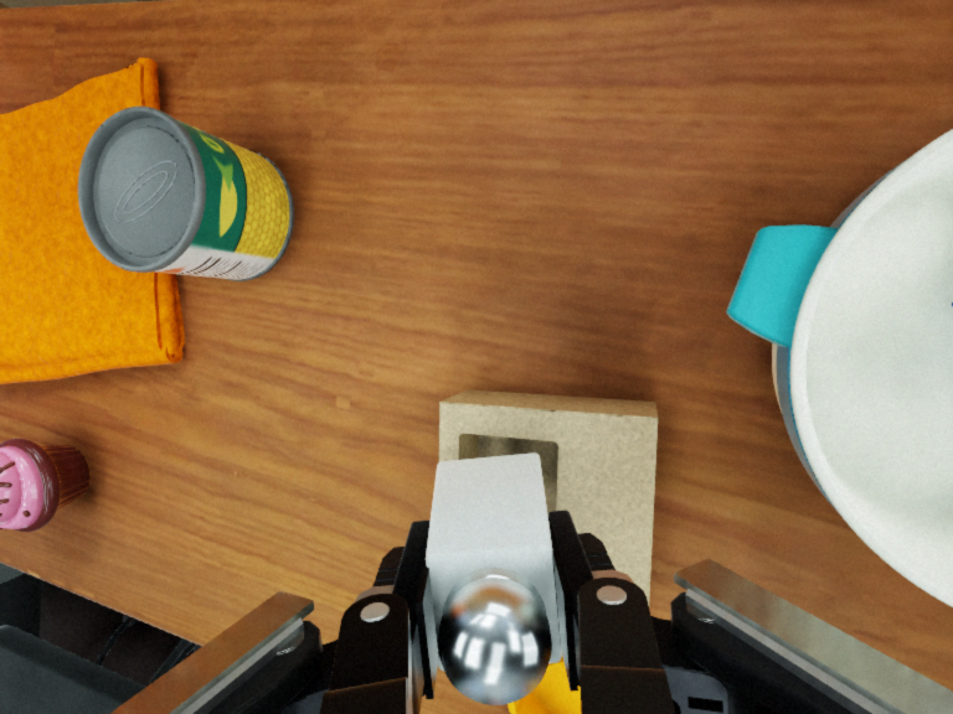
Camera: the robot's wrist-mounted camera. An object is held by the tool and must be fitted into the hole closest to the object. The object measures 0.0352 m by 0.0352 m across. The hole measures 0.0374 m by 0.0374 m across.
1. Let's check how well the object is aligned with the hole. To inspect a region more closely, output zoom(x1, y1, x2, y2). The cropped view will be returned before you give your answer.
zoom(150, 304, 560, 714)
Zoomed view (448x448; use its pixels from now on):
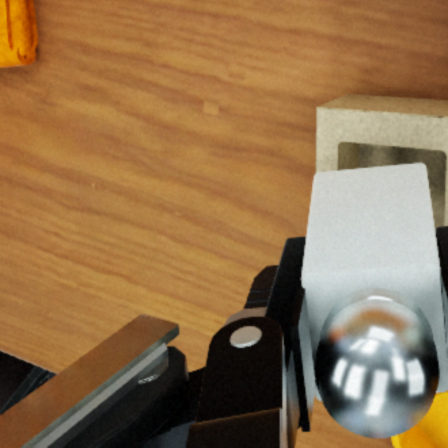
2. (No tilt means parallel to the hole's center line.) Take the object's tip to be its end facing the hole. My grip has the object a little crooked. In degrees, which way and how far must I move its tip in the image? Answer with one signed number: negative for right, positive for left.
-16°
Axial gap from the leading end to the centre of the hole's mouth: 0.012 m
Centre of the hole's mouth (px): x=389, y=200
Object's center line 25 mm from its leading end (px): x=375, y=256
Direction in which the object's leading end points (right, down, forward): [0.03, -0.11, 0.99]
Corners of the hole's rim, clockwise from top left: x=337, y=141, x=446, y=151, x=443, y=262, x=336, y=246
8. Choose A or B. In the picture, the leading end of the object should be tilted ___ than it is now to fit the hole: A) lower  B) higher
A
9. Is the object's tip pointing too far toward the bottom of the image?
No
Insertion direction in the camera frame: [0.31, -0.07, 0.95]
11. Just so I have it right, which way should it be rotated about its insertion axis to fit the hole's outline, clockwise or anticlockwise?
Clockwise
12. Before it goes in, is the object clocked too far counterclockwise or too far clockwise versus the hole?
counterclockwise
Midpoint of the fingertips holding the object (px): x=375, y=271
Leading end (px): x=374, y=220
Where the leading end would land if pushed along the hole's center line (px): x=385, y=207
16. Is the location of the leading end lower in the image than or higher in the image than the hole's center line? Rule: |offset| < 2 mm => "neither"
Lower
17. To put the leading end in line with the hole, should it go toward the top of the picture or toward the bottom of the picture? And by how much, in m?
0.003 m up
